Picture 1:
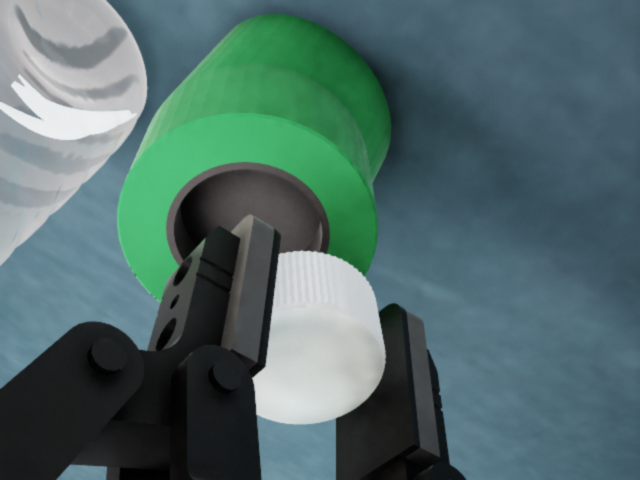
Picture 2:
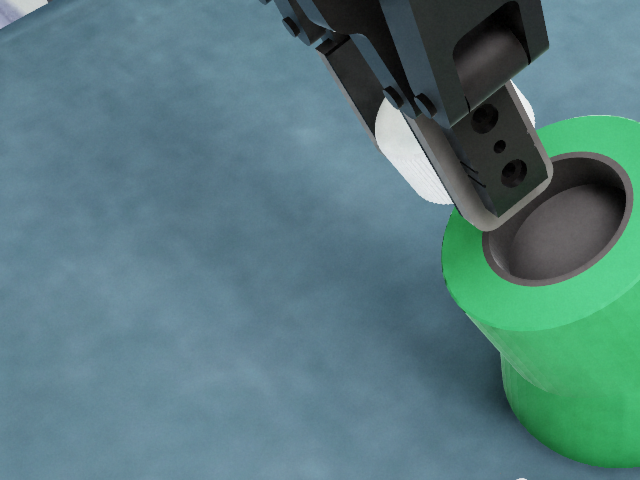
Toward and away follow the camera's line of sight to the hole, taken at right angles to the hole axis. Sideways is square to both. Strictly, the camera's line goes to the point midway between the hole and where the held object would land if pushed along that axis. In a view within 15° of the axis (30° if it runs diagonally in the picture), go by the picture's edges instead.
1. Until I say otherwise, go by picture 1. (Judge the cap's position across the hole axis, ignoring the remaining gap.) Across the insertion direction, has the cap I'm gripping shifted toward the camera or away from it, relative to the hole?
It has shifted away from the camera.

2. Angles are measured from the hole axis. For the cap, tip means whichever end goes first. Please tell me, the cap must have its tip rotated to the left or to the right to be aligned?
To the right.

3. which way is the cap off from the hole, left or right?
right

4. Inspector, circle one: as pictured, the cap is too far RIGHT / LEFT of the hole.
Right

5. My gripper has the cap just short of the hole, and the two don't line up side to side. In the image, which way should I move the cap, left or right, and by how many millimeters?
Left, 12.8 mm
